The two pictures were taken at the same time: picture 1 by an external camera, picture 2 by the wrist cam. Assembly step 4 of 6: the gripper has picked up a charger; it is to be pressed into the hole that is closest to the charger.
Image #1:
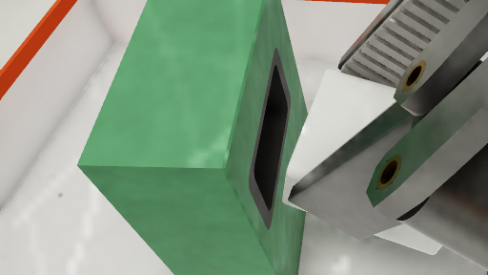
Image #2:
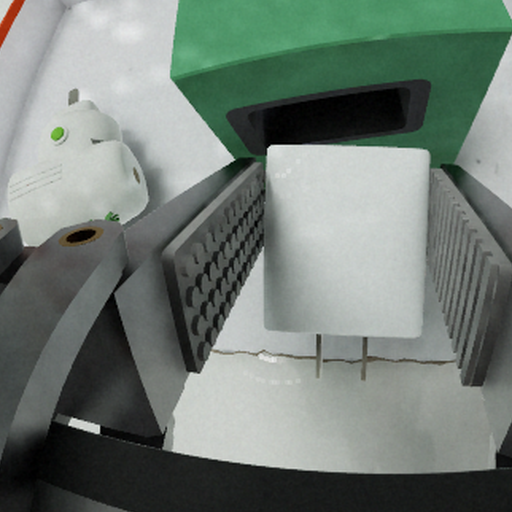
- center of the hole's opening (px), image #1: (272, 136)
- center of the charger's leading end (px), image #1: (303, 134)
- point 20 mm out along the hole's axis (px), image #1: (337, 136)
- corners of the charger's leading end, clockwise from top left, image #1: (326, 64), (318, 106), (280, 206), (285, 170)
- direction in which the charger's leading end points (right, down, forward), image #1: [-0.93, -0.30, 0.19]
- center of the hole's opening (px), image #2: (331, 120)
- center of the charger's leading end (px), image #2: (349, 152)
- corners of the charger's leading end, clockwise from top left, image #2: (264, 143), (432, 148), (420, 161), (283, 157)
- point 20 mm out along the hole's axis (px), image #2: (341, 188)
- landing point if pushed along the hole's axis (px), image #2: (345, 124)
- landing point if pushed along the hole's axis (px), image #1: (276, 134)
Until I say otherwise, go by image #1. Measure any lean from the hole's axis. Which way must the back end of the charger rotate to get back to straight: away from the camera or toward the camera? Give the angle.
Toward the camera, 6°
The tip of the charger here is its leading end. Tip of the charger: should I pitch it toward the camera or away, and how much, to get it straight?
Away, 6°
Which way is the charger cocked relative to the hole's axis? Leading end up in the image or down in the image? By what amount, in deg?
up, 17°
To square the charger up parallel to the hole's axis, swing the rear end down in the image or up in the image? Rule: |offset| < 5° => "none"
up
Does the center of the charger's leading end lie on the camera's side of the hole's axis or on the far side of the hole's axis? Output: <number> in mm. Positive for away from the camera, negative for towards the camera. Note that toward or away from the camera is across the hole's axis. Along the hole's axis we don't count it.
5.0
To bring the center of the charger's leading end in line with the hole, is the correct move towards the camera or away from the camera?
towards
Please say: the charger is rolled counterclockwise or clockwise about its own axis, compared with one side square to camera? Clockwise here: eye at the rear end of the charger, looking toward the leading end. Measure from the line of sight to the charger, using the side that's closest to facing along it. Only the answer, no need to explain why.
clockwise
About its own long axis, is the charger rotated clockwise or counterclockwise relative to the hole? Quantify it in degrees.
0°
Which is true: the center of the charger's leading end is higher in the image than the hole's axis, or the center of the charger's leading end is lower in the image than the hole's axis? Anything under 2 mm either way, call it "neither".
neither
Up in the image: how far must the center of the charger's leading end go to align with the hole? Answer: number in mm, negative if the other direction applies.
-0.5
